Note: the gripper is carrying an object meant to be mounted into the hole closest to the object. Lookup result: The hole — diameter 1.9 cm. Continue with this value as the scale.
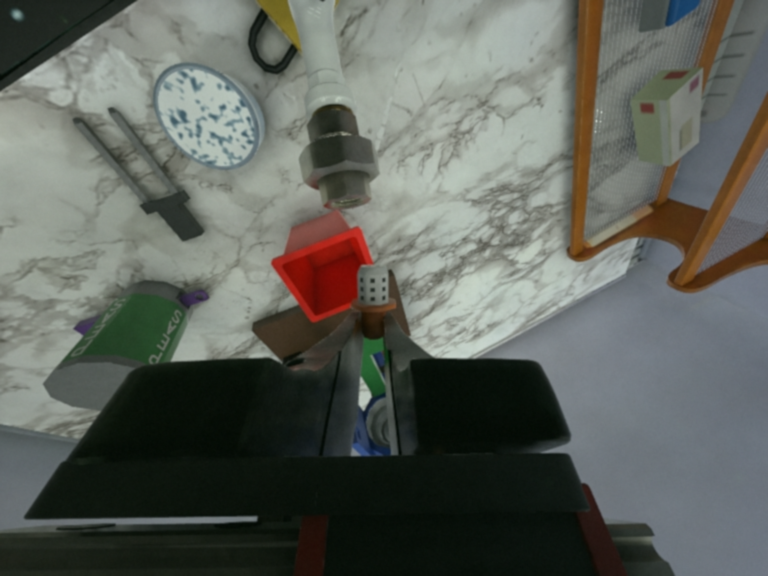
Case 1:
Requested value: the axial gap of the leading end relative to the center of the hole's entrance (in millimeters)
36.4
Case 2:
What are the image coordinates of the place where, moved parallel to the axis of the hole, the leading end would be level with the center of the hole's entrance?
(360, 200)
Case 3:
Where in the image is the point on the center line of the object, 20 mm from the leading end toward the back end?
(373, 300)
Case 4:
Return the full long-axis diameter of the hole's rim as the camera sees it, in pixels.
34
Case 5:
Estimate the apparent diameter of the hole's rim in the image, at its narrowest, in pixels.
8
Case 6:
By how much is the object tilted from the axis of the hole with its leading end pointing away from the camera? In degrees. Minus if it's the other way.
-5.5
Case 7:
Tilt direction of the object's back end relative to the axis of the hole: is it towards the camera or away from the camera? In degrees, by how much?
5.5° away
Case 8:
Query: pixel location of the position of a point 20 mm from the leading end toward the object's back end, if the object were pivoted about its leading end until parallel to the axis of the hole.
(379, 300)
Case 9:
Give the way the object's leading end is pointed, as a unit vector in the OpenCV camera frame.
[0.00, -0.98, -0.20]
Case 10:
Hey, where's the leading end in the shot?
(373, 266)
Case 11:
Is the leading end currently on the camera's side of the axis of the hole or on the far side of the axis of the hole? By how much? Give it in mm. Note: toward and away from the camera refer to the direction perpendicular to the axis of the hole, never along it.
Unclear from this view: somewhere between 9.0 mm to the camera's side and 1.0 mm to the far side. I'd look again from closer, or from another side.
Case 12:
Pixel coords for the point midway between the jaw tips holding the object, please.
(373, 309)
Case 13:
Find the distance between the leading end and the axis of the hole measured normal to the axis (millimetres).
8.1
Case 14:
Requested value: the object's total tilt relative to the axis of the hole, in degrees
11.2
